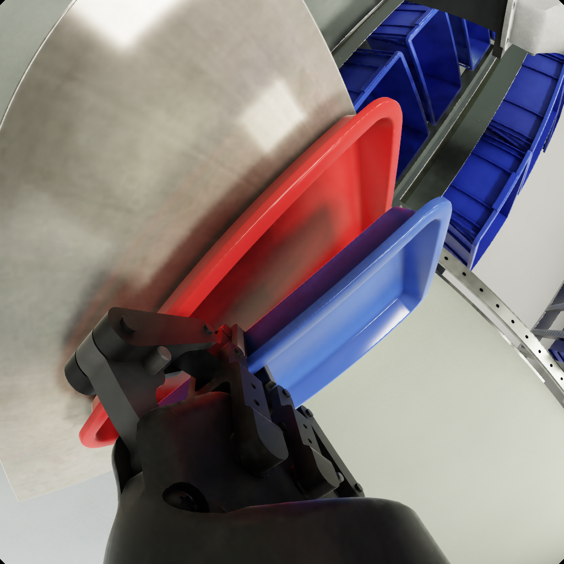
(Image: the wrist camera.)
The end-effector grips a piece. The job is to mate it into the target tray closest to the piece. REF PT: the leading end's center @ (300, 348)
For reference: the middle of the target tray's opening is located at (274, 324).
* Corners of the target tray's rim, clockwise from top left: (394, 105), (382, 245), (226, 408), (83, 451)
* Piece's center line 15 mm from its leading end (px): (309, 360)
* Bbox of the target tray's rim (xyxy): [83, 105, 394, 451]
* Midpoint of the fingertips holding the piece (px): (235, 349)
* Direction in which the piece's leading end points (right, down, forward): [-0.55, -0.68, 0.49]
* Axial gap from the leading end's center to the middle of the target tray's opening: 0.0306 m
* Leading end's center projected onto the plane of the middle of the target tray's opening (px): (278, 325)

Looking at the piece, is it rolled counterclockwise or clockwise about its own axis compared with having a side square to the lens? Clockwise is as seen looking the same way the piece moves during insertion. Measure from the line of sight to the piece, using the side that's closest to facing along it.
Counterclockwise

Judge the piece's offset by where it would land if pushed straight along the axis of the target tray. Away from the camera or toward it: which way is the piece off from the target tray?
away

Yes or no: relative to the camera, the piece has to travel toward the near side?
Yes

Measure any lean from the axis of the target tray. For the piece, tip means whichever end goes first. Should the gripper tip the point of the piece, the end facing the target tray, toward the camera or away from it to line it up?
Toward the camera

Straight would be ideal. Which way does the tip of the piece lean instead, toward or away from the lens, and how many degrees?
Away from the lens, 6.9°

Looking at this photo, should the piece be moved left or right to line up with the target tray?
It should be moved left.

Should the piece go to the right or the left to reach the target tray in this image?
The left

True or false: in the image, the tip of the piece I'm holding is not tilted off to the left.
True
